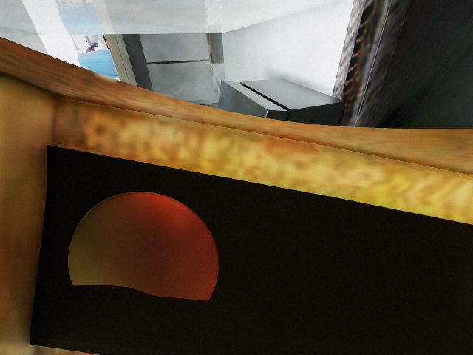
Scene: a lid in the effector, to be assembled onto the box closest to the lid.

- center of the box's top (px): (257, 139)
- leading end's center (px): (246, 140)
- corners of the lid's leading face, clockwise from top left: (236, 81), (287, 111), (257, 203), (223, 157)
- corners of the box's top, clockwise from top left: (239, 81), (292, 109), (275, 200), (238, 155)
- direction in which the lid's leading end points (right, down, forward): [0.89, -0.11, 0.44]
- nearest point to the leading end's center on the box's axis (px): (246, 141)
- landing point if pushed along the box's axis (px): (256, 138)
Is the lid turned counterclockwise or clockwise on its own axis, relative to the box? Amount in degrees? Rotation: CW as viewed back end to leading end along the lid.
0.4° clockwise
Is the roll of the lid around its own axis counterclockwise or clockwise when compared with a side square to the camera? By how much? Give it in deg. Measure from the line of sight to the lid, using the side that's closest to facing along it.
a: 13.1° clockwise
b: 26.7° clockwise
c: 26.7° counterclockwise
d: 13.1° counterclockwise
b
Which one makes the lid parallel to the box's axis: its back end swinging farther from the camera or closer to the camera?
farther
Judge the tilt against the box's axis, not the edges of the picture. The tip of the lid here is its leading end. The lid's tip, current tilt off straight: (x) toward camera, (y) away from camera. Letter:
y
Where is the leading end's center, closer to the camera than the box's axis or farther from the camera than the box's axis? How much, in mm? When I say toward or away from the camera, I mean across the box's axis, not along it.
Unclear from this view: somewhere between 6.0 mm closer and 5.0 mm farther. A closer look or another angle would help.
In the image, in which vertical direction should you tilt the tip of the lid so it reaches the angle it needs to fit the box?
Up
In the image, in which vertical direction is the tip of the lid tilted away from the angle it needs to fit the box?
Down
